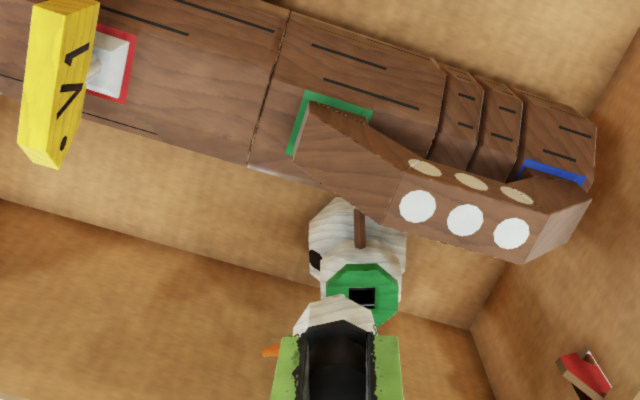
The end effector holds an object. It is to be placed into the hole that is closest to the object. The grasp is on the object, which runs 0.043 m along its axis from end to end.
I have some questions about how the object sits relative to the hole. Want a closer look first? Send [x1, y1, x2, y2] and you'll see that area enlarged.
[270, 220, 410, 360]
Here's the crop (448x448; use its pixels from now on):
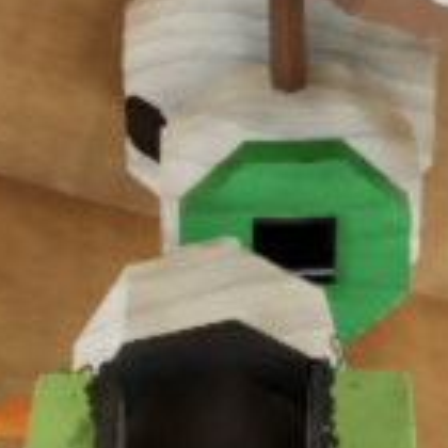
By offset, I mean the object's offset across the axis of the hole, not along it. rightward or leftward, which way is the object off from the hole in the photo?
leftward
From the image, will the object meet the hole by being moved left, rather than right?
No
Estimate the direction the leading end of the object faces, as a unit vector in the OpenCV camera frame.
[0.01, -0.38, 0.93]
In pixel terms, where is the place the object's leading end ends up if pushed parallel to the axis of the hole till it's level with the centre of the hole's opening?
x=207, y=216
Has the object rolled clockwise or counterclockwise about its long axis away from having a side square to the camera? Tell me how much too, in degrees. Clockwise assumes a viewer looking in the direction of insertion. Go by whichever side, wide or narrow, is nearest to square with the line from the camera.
13° counterclockwise
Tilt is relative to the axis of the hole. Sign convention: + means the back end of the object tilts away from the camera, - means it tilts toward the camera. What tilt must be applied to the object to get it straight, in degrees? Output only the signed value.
+4
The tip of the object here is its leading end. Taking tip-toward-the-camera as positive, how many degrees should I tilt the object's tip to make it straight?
4 degrees
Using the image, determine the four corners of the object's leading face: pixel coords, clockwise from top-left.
x=169, y=242, x=233, y=228, x=248, y=283, x=186, y=297
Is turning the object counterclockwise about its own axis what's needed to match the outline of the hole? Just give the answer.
No
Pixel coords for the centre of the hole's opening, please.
x=295, y=258
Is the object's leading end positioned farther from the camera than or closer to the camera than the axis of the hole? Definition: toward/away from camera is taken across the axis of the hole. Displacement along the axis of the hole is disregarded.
Closer
